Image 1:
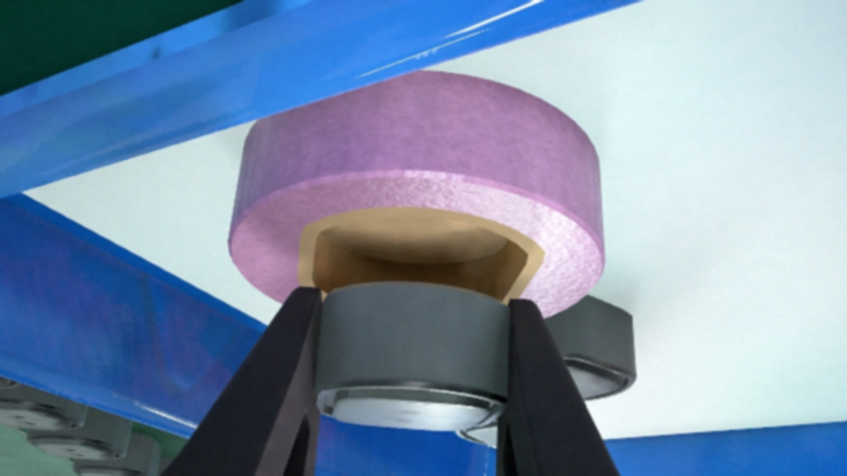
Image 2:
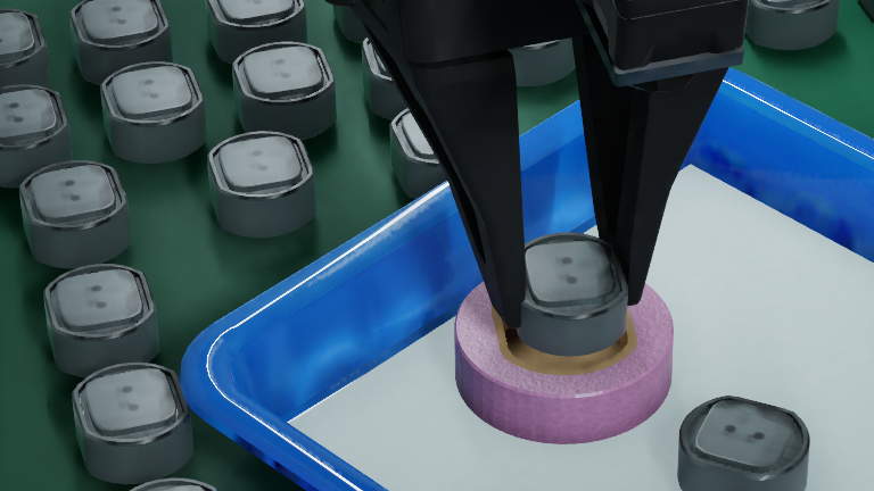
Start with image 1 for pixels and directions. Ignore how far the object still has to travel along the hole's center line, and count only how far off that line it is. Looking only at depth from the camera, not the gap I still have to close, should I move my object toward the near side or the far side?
Toward the near side.

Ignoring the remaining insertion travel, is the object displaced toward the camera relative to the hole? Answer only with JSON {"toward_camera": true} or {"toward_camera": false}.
{"toward_camera": false}

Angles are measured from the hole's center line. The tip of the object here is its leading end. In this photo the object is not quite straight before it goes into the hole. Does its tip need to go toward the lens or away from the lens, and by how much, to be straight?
Away from the lens, 5°

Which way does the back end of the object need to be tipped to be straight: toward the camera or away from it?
The back end needs to be tipped toward the camera.
